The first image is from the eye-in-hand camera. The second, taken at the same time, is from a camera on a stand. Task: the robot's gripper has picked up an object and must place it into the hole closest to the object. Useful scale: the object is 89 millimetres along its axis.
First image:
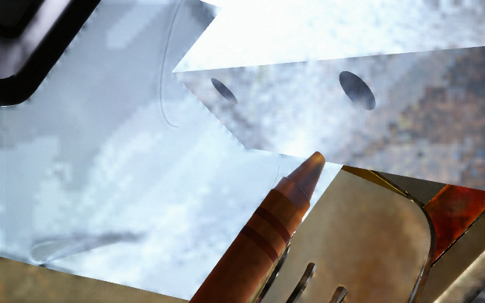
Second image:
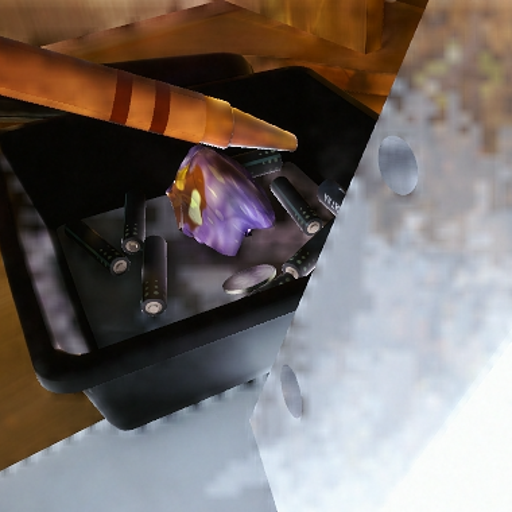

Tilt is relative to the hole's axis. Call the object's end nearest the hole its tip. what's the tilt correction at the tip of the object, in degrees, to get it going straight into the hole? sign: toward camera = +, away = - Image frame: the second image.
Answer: -5.0°
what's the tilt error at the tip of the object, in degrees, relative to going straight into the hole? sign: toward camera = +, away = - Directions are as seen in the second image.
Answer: +5.0°
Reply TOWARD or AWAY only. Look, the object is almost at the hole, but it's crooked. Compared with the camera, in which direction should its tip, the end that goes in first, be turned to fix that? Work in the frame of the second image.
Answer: AWAY
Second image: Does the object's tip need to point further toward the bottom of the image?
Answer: No
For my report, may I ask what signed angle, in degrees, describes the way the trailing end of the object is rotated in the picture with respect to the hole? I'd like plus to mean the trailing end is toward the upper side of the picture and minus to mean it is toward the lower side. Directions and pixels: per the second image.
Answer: +3.4°
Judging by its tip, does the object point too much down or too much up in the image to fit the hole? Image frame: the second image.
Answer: down
